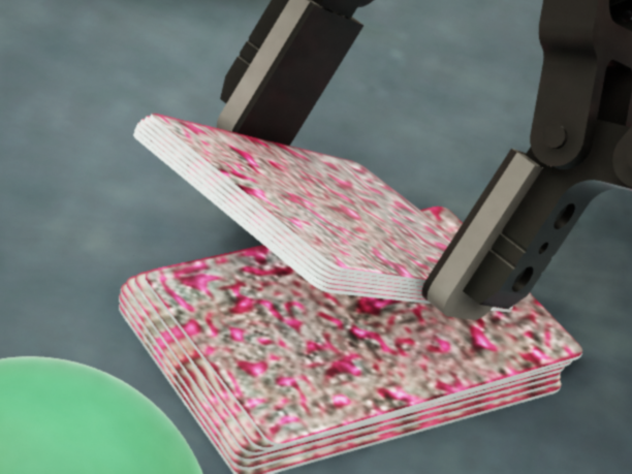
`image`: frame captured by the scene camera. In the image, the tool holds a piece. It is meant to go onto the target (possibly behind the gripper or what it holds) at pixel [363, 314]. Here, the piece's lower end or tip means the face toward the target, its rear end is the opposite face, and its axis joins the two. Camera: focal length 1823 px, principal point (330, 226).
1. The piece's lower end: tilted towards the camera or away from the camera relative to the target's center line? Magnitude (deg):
towards, 23 degrees
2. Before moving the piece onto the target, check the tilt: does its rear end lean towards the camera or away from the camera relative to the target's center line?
away
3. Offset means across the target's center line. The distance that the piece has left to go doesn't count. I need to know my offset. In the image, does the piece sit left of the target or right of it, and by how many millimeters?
Left of it, 12.1 mm
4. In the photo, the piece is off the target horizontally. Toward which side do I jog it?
The right side
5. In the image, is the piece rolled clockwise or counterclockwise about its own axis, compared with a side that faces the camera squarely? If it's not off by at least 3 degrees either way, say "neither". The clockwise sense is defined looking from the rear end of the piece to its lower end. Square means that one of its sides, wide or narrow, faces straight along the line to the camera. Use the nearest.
clockwise
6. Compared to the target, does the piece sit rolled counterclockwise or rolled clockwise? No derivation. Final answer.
counterclockwise
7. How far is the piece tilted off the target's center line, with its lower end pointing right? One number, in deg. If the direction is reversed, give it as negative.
-15
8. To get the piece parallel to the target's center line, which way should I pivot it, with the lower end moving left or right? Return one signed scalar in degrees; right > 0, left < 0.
15
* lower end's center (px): (332, 226)
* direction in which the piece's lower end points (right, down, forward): [-0.51, 0.83, 0.22]
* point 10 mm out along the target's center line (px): (373, 281)
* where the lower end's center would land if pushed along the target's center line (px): (311, 301)
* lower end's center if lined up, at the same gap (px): (385, 240)
